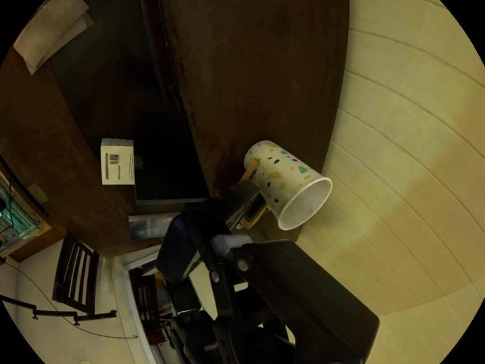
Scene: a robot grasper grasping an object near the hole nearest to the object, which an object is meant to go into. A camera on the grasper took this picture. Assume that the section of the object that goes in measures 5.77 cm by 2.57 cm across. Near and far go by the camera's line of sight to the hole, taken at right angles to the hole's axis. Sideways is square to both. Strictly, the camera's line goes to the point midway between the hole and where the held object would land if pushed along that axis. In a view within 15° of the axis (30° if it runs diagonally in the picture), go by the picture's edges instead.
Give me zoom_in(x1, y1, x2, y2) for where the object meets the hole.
zoom_in(100, 80, 320, 300)
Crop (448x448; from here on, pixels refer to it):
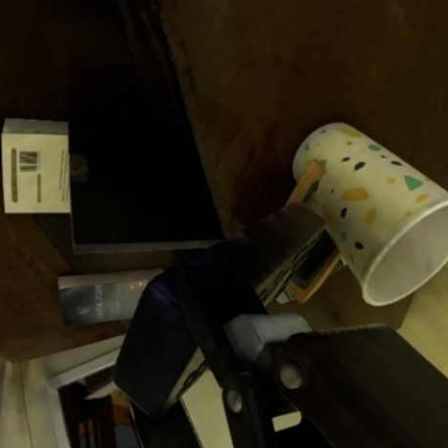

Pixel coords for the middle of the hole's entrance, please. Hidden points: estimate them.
(310, 237)

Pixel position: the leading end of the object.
(291, 245)

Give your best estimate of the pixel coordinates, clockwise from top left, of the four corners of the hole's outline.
(315, 188), (351, 215), (305, 282), (273, 256)

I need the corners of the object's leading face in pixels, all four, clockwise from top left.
(297, 200), (329, 222), (286, 286), (258, 265)

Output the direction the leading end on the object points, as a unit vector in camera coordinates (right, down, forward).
[0.33, -0.19, 0.92]

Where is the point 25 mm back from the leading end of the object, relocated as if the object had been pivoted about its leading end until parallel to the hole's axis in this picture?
(271, 257)

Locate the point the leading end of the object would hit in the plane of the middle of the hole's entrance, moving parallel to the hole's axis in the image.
(306, 235)

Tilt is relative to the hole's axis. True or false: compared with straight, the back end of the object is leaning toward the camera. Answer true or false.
true

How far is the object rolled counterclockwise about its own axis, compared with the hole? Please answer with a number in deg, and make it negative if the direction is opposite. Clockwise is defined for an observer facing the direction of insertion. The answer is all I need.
1

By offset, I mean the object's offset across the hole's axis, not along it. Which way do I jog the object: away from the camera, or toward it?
toward

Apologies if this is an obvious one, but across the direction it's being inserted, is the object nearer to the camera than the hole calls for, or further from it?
further
